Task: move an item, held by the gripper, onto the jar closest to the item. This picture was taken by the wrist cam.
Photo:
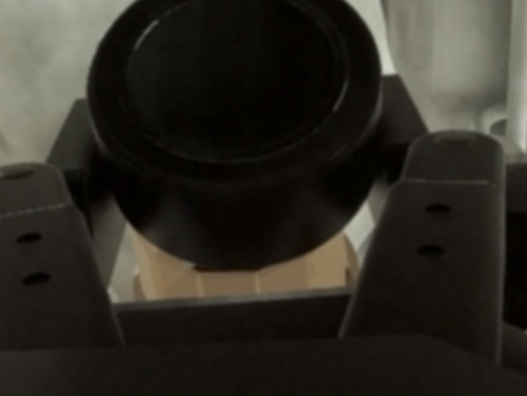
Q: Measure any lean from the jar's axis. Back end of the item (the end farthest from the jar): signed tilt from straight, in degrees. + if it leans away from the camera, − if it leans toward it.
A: -16°
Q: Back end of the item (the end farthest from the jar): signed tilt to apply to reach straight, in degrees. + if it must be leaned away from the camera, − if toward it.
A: 16°
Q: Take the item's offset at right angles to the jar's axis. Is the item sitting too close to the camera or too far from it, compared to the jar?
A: Too close
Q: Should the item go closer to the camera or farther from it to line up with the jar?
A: Farther
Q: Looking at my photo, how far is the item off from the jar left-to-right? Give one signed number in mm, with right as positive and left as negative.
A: +1.9 mm
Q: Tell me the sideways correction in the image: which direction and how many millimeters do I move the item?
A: Left, 1.9 mm
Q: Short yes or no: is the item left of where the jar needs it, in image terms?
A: No
